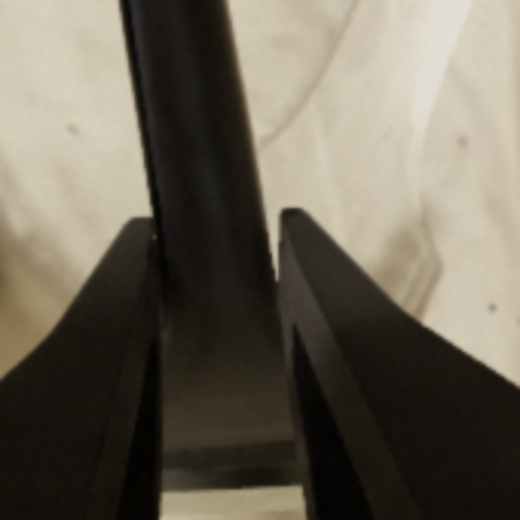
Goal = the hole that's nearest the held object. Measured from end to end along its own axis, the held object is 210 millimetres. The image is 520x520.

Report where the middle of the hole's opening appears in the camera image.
[287, 456]
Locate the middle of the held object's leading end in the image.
[253, 461]
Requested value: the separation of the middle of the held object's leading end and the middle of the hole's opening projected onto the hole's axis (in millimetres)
1.5 mm
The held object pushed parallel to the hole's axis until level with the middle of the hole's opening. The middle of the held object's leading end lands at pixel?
[253, 463]
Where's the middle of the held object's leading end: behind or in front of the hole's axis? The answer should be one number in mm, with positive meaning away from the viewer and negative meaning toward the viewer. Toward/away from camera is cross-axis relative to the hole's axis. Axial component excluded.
-2.5
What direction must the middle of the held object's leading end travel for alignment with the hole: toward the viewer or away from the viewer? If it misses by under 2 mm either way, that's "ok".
Away
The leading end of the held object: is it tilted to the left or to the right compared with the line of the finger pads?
Right
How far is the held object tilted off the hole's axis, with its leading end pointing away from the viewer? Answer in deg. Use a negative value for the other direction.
1
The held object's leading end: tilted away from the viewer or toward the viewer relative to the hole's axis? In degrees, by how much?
Away, 1°
